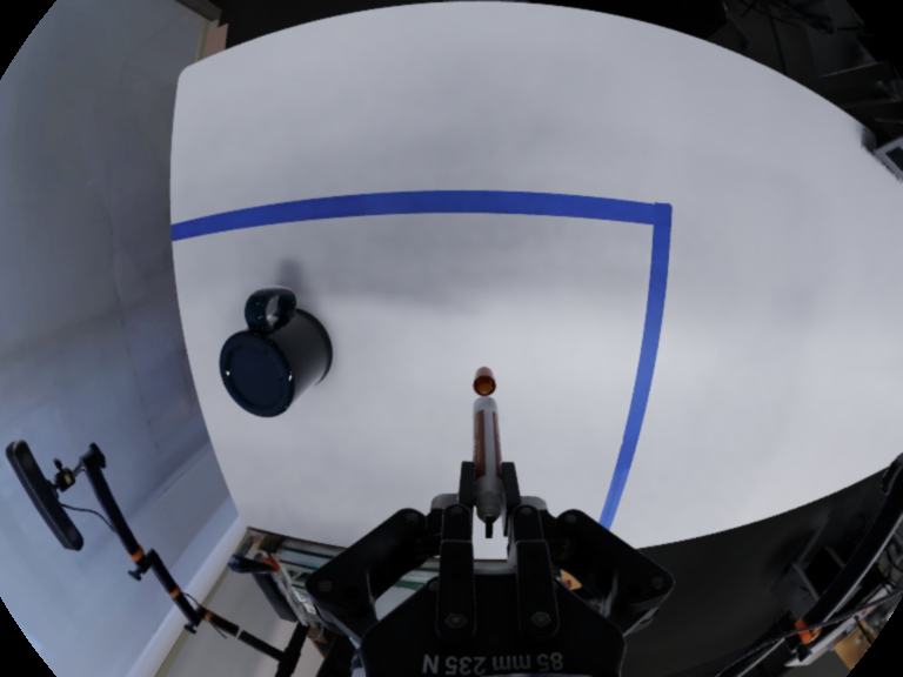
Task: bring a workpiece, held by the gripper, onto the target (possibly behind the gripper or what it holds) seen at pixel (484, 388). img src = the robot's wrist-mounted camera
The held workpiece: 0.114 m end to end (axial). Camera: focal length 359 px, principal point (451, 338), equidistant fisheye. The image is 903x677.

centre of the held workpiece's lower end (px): (485, 406)

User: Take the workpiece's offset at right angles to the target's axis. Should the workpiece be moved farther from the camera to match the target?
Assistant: No
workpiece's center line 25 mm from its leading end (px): (486, 426)

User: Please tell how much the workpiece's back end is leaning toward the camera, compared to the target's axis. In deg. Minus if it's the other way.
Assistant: -4.5

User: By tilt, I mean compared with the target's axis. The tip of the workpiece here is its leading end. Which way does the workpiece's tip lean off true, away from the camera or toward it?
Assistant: Toward
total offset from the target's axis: 3.3 mm
